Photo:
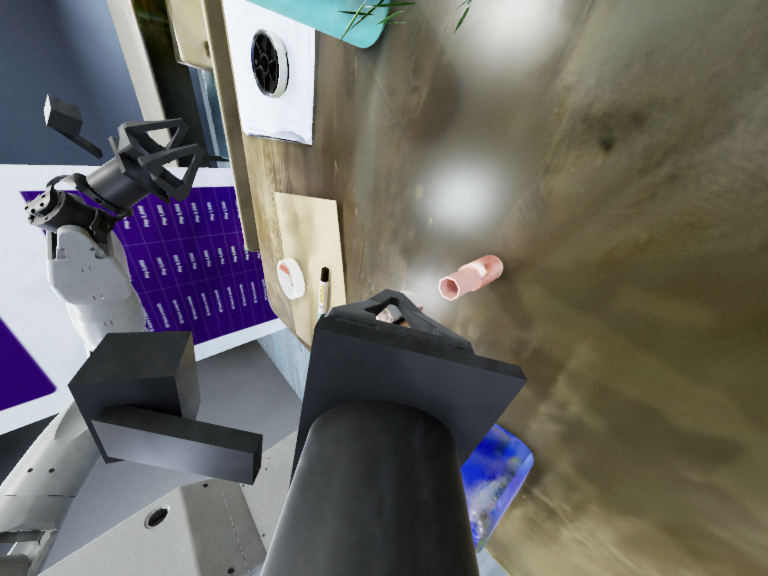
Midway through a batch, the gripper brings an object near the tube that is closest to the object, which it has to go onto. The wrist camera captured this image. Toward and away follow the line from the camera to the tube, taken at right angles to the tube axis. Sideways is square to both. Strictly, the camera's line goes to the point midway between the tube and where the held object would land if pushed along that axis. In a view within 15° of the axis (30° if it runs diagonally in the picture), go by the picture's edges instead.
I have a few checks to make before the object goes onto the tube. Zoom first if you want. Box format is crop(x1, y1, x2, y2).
crop(350, 210, 510, 370)
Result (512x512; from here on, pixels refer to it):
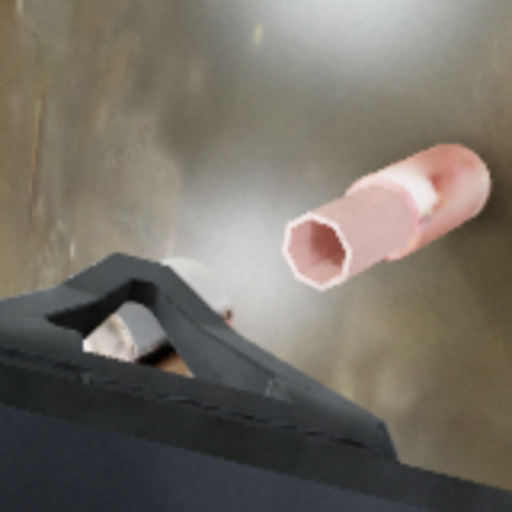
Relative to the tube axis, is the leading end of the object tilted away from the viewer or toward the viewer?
away
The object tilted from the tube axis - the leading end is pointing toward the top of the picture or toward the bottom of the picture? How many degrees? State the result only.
1° down
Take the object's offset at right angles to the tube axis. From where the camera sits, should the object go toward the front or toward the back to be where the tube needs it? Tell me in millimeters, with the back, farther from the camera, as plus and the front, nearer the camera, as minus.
-14 mm
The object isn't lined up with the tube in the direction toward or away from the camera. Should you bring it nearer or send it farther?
Nearer
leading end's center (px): (188, 308)
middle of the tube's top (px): (315, 251)
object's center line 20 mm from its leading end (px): (136, 333)
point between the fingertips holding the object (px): (131, 316)
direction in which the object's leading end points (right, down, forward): [0.65, -0.22, 0.73]
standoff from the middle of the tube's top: 36 mm
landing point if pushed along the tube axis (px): (275, 265)
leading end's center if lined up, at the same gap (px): (228, 295)
